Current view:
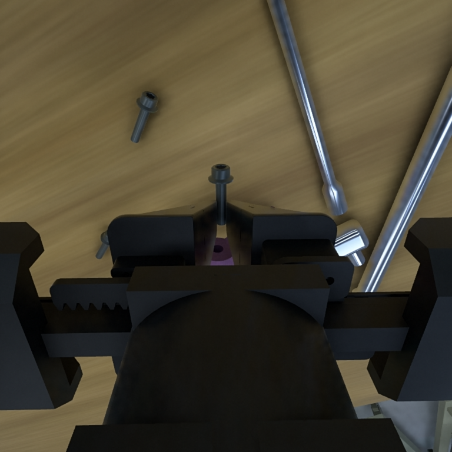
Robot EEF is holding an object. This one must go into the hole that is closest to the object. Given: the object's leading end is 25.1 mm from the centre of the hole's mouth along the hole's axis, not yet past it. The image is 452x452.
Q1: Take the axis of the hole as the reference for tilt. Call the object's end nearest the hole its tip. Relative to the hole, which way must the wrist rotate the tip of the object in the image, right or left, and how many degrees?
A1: Left, 2 degrees

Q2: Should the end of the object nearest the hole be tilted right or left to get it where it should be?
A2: left

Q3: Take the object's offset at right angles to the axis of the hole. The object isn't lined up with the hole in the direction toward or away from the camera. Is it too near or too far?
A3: Too near

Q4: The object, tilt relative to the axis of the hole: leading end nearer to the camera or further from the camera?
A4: nearer

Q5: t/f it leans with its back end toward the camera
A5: false
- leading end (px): (221, 223)
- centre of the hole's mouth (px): (217, 248)
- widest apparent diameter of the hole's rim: 12 px
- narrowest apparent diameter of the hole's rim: 8 px
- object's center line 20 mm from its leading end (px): (221, 190)
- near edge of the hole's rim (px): (217, 252)
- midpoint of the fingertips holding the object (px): (222, 206)
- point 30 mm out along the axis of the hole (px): (218, 208)
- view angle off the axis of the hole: 49 degrees
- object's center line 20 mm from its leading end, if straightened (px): (222, 192)
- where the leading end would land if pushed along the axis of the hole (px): (220, 256)
